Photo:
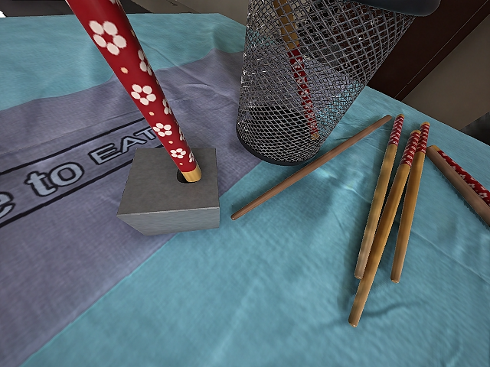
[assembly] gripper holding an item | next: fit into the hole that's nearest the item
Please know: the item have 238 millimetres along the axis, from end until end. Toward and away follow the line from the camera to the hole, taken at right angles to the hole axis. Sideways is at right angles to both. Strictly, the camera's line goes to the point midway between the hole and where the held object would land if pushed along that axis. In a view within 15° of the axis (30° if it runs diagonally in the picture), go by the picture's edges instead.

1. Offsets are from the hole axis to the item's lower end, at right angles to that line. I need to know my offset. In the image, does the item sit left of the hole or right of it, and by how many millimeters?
Right of it, 2 mm
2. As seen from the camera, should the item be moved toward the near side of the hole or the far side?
far
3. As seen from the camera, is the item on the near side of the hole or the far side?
near
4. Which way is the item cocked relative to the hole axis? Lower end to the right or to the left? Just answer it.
right
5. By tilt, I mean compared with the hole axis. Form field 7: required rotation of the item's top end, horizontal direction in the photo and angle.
Right, 11°
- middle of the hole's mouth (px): [188, 173]
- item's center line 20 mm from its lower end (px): [178, 147]
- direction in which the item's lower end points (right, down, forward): [0.04, 0.52, 0.85]
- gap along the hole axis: 1 mm
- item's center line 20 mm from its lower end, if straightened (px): [188, 147]
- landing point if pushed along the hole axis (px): [194, 178]
